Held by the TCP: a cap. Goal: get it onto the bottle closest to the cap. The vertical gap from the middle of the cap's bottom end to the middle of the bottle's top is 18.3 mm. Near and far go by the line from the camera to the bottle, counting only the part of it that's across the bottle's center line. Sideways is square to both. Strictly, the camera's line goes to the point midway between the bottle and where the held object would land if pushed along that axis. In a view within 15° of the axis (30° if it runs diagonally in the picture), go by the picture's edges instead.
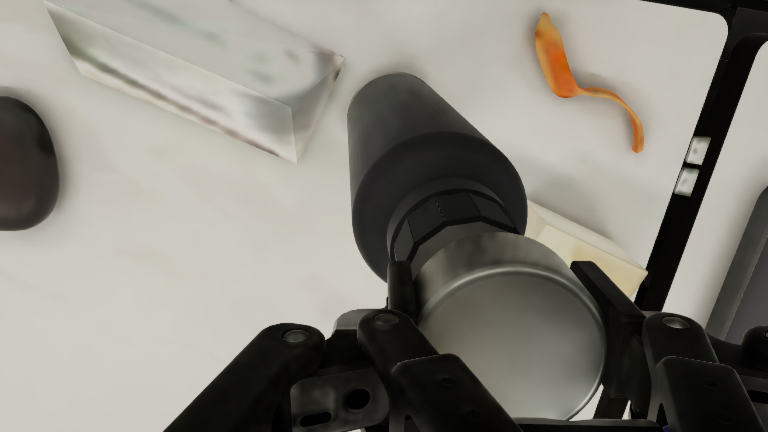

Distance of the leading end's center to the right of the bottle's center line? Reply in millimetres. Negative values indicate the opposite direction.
2
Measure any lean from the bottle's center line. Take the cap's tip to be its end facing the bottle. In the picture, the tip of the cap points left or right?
right
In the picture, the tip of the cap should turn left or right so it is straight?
left
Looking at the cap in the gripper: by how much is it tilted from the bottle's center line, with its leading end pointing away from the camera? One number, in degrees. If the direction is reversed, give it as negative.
6
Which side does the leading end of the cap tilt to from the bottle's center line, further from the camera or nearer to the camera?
further
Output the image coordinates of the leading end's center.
(492, 314)
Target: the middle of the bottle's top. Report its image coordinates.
(468, 280)
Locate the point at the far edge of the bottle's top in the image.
(494, 333)
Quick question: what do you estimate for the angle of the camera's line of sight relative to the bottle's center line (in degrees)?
30°
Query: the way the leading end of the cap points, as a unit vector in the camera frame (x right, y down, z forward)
[0.03, -0.29, 0.96]
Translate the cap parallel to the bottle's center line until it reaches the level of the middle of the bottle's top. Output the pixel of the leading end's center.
(477, 284)
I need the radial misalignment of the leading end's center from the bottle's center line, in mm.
3 mm
